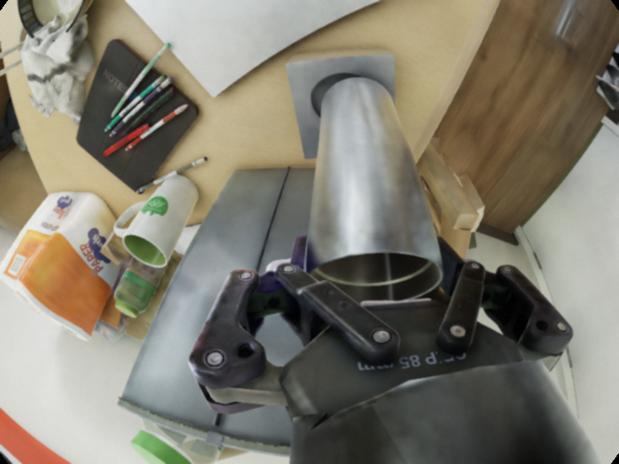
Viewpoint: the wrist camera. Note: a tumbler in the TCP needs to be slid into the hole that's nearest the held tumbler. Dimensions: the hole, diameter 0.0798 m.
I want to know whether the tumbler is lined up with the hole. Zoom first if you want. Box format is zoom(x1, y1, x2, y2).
zoom(250, 0, 590, 340)
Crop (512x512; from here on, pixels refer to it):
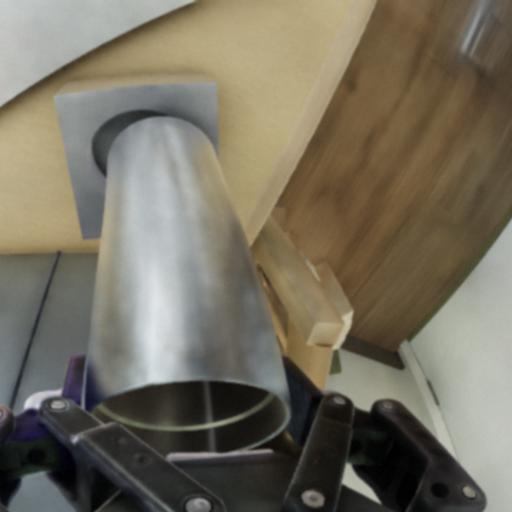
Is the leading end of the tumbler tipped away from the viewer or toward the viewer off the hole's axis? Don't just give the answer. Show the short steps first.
If it were straight, the tumbler would be seen about 21° from end-on
It's seen about 30° from end-on
Its tail end leans 30 - 21 = 9° away from the viewer, so its leading end points toward the viewer
So: toward
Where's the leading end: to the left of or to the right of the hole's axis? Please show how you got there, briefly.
Leading end at (161, 163), hole at (143, 163)
Gap along the axis ≈ 6.6 mm
Pushed straight in, it lands at (161, 160)
Its miss has a component of 18.6 px to the right
Scale that way ≈ 1.42 px/mm
Offset = 18.6 / 1.42 = 13.1 mm
So: right
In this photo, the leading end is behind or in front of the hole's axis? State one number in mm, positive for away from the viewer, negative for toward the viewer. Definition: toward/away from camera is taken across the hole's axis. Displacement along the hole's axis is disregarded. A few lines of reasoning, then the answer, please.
Leading end at (161, 163), hole at (143, 163)
Gap along the axis ≈ 6.6 mm
Pushed straight in, it lands at (161, 160)
Its miss has a component of 1.7 px toward the viewer
Scale that way ≈ 1.29 px/mm
Offset = 1.7 / 1.29 = 1.3 mm
So: -1.3
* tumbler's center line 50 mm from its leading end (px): (167, 204)
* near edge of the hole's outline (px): (137, 109)
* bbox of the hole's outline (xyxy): [87, 109, 199, 211]
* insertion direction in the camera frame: [0.11, -0.74, 0.66]
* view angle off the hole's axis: 21 degrees
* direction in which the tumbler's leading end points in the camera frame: [0.07, -0.84, 0.55]
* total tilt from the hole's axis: 9 degrees
